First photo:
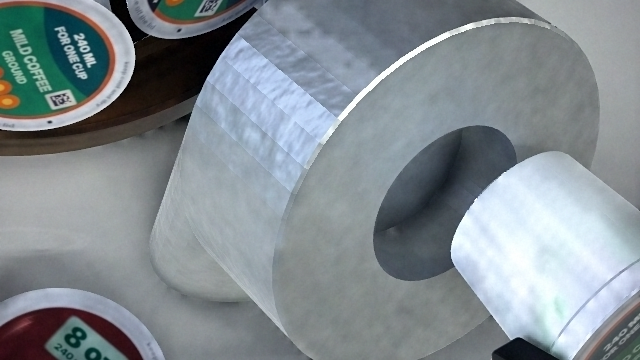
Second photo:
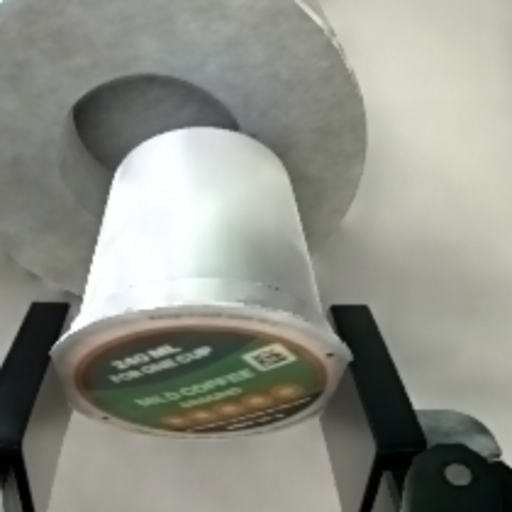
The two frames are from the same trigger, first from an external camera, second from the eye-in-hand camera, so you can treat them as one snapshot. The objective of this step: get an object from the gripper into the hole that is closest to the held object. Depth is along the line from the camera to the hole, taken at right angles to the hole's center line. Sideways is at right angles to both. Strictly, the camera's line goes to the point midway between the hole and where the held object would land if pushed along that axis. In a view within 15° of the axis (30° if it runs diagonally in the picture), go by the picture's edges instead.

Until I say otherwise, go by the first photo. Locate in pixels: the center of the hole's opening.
[446, 205]

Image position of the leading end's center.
[508, 207]

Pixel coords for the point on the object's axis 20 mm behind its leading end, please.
[565, 266]

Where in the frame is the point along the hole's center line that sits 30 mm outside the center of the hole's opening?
[532, 277]

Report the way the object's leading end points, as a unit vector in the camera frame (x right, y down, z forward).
[-0.57, -0.64, 0.51]

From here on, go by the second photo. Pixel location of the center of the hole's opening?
[150, 161]

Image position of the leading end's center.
[201, 188]

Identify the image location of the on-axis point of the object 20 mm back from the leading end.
[201, 267]

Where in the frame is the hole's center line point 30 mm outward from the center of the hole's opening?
[138, 253]

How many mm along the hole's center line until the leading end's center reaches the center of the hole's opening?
8.5 mm

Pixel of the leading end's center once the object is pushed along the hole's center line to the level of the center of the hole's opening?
[201, 165]

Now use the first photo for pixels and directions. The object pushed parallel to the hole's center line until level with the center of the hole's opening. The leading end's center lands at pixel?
[484, 188]

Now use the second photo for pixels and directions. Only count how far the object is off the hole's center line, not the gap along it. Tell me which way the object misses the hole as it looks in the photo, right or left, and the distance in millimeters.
Right, 11.1 millimeters

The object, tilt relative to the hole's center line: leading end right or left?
Left

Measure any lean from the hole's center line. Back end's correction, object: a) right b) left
b

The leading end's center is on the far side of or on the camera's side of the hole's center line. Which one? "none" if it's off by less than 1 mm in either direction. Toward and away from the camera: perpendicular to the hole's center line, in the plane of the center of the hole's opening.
none

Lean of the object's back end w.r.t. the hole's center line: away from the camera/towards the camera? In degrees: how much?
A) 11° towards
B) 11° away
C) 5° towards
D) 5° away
B

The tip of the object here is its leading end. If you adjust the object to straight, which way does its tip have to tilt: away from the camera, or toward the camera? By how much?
Away from the camera, 11 degrees

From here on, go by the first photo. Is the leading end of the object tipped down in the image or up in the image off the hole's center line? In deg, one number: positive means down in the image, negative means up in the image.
-6

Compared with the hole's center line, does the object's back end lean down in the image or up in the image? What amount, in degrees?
6° down
